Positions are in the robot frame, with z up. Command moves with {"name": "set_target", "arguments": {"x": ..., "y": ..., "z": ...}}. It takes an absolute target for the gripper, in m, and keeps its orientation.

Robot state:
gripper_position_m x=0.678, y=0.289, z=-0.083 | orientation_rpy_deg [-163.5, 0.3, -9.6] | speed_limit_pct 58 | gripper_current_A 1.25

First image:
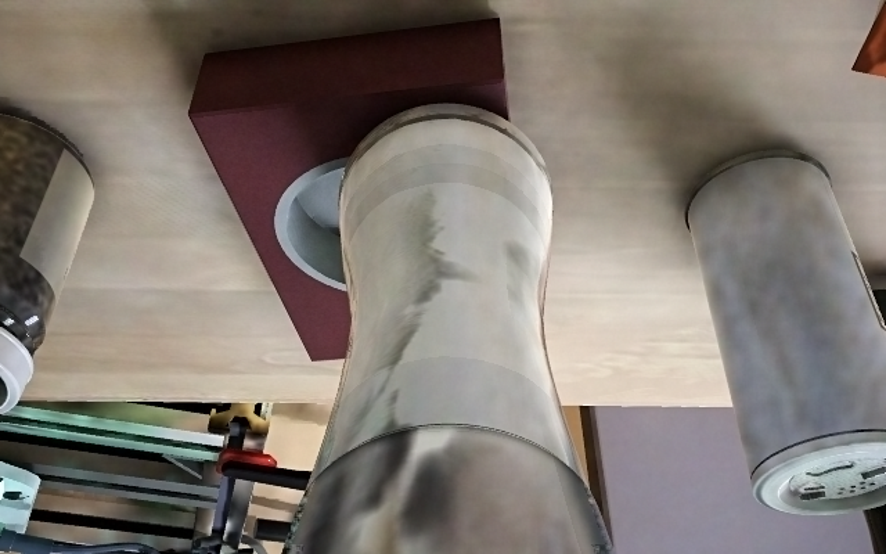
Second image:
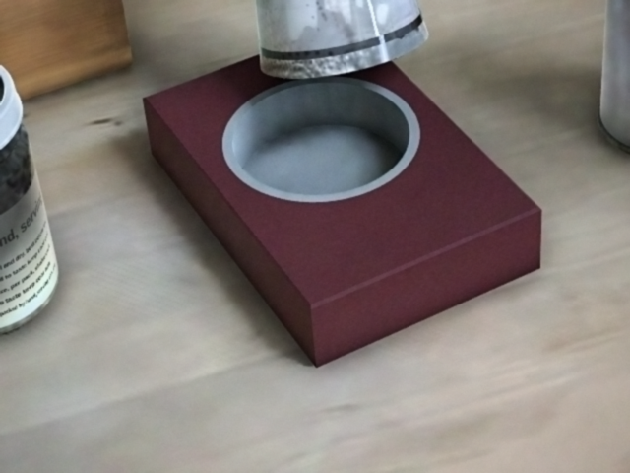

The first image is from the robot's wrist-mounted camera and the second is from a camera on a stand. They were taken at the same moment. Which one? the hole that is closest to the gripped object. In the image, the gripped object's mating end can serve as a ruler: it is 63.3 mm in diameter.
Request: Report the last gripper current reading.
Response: 1.25 A
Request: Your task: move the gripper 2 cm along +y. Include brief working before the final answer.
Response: Now at x=0.678, y=0.289, z=-0.083
Move by x=0.000, y=0.020, z=0.000
x: 0.678 + 0.000 = 0.678
y: 0.289 + 0.020 = 0.309
z: -0.083 + 0.000 = -0.083
So: {"name": "set_target", "arguments": {"x": 0.678, "y": 0.309, "z": -0.083}}
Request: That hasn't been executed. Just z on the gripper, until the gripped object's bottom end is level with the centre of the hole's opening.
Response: {"name": "set_target", "arguments": {"x": 0.678, "y": 0.289, "z": -0.096}}
